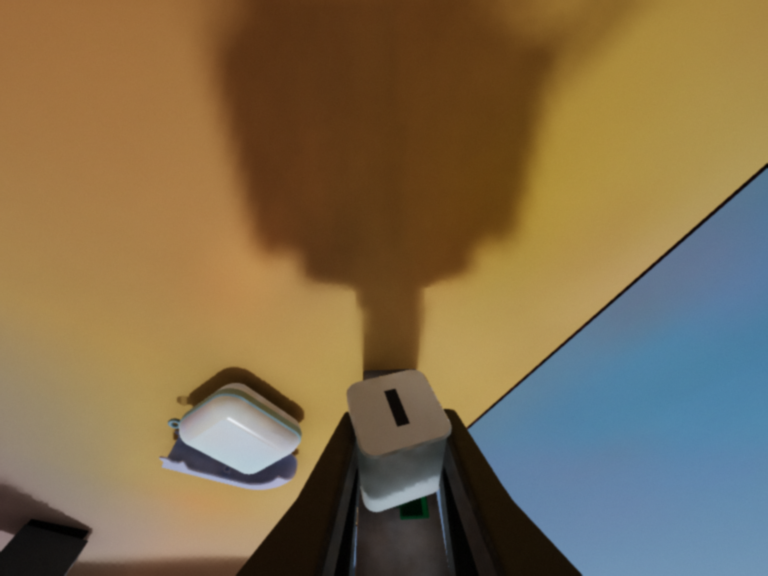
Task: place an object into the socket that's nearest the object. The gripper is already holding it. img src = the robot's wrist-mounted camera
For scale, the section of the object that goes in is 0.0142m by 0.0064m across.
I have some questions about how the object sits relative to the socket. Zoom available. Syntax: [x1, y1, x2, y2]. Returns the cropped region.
[280, 360, 480, 560]
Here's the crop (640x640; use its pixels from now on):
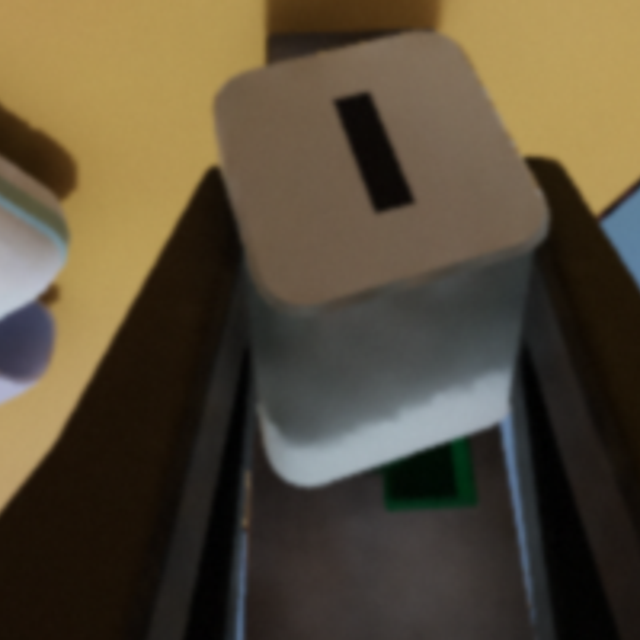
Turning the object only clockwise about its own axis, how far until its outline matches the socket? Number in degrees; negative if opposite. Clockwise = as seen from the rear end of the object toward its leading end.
14
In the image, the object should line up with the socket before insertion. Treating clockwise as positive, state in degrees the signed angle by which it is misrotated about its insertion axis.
-14°
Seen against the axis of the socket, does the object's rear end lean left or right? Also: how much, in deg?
0 degrees
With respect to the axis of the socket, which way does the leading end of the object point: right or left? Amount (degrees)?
0 degrees
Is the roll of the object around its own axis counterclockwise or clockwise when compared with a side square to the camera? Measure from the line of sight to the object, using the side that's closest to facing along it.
counterclockwise
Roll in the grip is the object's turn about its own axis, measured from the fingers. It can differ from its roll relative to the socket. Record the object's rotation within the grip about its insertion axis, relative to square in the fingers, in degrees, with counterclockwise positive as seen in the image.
+17°
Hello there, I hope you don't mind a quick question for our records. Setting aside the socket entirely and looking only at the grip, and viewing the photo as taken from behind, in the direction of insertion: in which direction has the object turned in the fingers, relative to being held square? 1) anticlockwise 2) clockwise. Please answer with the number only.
1
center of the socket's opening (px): [422, 414]
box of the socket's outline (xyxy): [377, 338, 472, 500]
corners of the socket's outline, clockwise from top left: [377, 341], [451, 338], [472, 497], [389, 500]
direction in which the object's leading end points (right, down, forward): [0.00, 0.86, 0.51]
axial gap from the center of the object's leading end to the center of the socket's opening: 1.0 mm
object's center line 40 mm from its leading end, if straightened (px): [368, 173]
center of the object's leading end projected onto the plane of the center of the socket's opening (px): [363, 411]
